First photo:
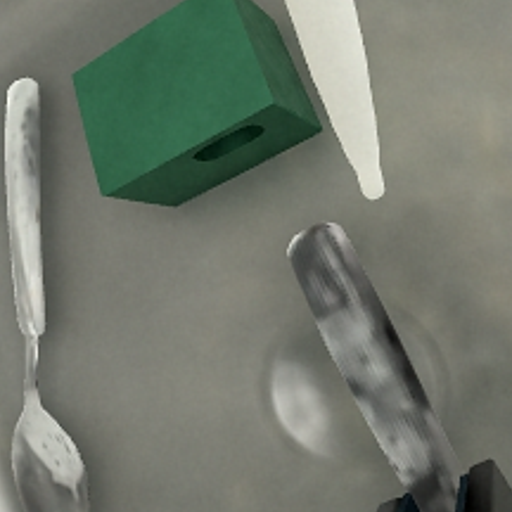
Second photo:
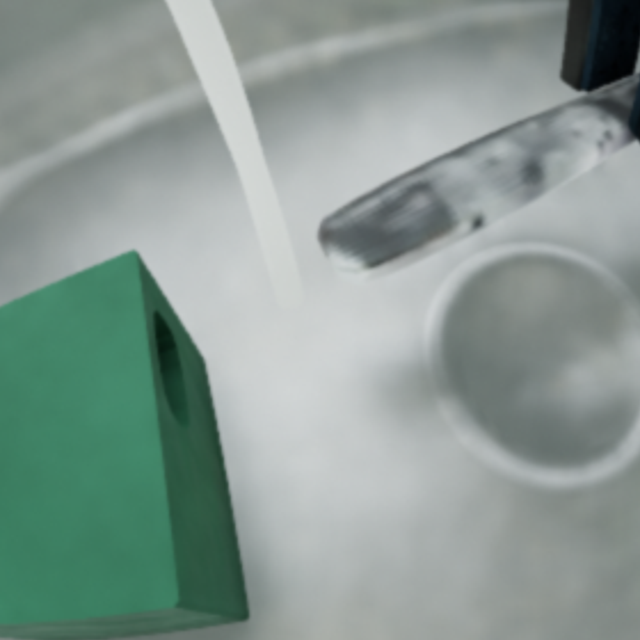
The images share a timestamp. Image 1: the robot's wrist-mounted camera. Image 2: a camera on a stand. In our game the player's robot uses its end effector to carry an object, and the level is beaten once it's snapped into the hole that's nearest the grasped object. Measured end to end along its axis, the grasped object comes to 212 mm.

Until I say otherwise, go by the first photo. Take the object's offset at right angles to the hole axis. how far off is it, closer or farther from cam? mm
closer, 3.8 mm
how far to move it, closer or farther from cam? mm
farther, 3.8 mm
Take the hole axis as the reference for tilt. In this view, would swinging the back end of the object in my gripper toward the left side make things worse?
No
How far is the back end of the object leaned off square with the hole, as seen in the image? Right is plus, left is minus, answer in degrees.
2°
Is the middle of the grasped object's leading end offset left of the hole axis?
No
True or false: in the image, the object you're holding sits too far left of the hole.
False
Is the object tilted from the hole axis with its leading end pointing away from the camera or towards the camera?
Away
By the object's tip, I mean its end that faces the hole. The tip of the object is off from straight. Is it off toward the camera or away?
away
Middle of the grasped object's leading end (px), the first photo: (309, 230)
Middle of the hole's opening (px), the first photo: (229, 143)
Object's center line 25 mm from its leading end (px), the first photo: (352, 319)
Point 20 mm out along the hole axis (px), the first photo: (254, 211)
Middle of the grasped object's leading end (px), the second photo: (327, 256)
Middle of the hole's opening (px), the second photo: (171, 368)
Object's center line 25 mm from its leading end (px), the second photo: (447, 197)
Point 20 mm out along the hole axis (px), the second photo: (288, 329)
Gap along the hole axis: 30.7 mm
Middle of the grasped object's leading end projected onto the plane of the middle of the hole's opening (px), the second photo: (163, 314)
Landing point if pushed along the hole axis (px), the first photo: (266, 124)
